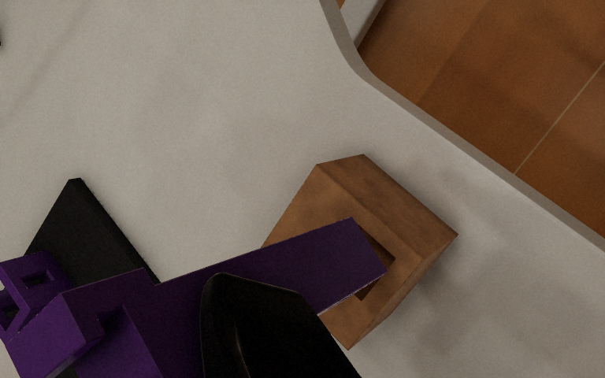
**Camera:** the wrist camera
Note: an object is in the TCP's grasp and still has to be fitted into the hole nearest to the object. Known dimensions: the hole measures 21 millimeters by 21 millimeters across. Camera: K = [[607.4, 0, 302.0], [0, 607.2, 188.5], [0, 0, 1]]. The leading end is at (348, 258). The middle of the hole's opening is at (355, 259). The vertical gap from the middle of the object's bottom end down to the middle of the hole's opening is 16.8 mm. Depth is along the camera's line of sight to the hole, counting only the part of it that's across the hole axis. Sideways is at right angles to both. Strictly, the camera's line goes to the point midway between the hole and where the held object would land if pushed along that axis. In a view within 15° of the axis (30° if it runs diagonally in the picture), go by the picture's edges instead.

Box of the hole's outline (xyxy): [317, 216, 396, 301]
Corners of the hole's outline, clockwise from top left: (349, 216), (396, 258), (361, 301), (317, 260)
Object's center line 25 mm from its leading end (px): (308, 277)
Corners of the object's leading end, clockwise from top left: (311, 248), (354, 216), (388, 270), (343, 299)
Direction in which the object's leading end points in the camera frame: [0.51, -0.11, 0.85]
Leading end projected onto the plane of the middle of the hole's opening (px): (370, 246)
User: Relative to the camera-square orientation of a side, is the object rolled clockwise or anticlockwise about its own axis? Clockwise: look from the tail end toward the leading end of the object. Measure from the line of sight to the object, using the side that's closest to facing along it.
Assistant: Anticlockwise
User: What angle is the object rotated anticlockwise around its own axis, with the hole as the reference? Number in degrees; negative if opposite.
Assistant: -16
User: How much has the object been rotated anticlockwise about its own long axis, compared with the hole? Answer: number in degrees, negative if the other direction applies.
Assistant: -16
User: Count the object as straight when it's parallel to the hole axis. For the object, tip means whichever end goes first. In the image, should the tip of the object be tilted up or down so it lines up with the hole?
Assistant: up
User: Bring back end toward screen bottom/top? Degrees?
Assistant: Toward screen bottom, 2°
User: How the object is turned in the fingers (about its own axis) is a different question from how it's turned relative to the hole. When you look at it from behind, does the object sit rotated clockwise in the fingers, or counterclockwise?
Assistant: clockwise
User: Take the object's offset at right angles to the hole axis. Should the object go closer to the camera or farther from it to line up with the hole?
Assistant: Farther
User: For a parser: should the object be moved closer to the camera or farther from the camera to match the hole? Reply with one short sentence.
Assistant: It should be moved farther from the camera.
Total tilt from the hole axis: 2°
